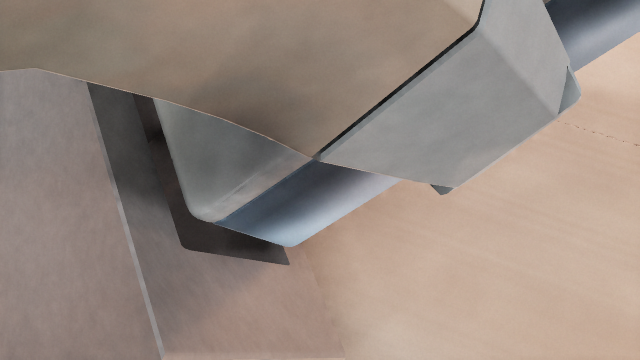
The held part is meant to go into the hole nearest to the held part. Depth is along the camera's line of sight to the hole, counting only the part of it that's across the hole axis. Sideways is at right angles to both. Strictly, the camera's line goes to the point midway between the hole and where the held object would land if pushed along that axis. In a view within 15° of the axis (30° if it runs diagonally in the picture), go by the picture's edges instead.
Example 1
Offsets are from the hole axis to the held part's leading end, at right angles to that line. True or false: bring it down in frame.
True
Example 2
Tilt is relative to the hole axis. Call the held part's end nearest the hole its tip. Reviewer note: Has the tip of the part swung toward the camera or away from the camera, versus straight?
The tip has swung 3.6° toward the camera.
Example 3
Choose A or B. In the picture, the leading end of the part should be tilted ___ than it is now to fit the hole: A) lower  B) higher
A
